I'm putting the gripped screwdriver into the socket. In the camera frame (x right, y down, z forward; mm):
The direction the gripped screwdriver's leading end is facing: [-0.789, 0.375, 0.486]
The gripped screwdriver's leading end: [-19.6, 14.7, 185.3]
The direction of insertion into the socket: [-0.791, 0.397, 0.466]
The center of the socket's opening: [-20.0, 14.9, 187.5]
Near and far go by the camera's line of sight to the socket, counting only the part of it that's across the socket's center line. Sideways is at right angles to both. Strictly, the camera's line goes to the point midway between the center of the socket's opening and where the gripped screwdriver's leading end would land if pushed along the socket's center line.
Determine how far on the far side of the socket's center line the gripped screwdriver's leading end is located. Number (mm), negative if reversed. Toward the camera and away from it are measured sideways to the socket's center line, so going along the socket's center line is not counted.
-1.7
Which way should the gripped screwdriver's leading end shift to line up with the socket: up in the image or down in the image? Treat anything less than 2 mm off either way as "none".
none
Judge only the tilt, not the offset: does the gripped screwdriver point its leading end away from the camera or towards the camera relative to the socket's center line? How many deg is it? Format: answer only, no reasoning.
1° away
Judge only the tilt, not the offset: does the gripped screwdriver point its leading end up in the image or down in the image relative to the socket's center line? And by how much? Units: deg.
1° up
